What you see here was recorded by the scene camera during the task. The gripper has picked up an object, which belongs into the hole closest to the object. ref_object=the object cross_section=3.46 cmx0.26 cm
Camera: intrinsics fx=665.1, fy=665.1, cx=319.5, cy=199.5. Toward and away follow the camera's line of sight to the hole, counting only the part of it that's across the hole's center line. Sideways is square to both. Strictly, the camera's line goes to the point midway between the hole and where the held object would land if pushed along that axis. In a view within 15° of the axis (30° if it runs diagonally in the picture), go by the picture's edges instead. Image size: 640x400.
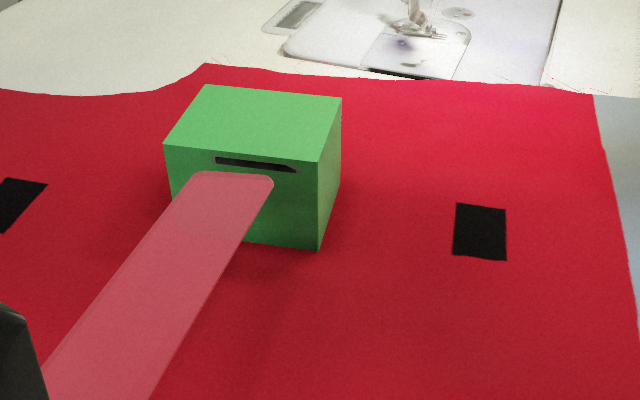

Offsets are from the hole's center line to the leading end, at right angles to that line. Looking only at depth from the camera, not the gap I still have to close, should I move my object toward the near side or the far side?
Toward the far side.

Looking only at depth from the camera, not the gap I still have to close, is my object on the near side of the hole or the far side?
It's on the near side.

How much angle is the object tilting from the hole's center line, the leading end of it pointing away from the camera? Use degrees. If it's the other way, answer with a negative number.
1

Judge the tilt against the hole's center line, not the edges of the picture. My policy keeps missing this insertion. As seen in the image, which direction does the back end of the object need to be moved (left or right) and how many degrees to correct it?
Right, 4 degrees

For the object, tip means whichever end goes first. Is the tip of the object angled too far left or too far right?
Too far right

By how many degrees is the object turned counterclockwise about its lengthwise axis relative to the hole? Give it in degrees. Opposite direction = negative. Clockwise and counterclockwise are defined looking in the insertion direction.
6

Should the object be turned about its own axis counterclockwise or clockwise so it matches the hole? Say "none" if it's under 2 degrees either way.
Clockwise
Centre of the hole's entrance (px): x=255, y=164
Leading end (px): x=236, y=175
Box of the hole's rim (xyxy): [214, 156, 294, 173]
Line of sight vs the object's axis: 39 degrees
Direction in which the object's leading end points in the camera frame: [0.26, -0.55, 0.79]
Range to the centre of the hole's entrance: 28.4 cm
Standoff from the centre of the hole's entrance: 14 mm
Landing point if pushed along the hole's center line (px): x=246, y=156
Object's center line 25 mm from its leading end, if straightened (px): x=216, y=213
